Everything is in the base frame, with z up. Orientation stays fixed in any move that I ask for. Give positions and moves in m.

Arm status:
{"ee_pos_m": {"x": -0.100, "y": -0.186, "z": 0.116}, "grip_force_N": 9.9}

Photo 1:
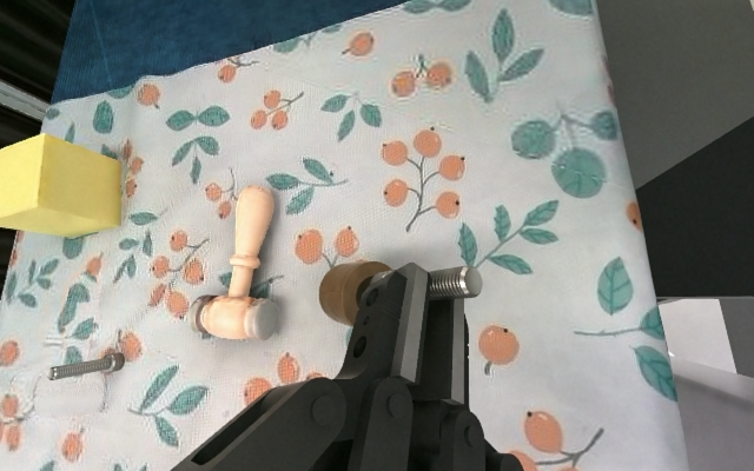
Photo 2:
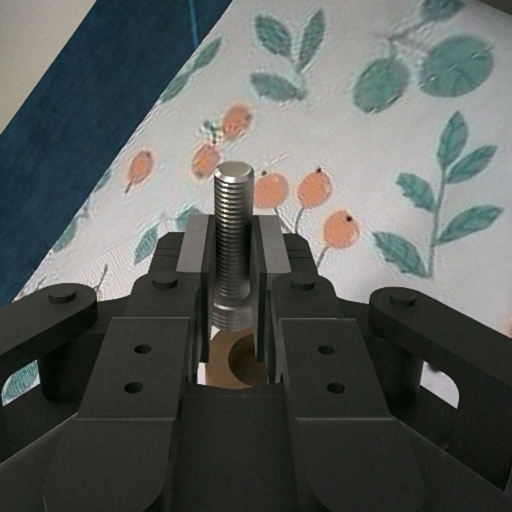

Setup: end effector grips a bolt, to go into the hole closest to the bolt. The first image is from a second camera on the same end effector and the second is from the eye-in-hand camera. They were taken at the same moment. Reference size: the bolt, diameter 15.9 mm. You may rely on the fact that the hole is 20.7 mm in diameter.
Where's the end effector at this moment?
{"x": -0.100, "y": -0.186, "z": 0.116}

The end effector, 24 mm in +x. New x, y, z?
{"x": -0.076, "y": -0.186, "z": 0.116}
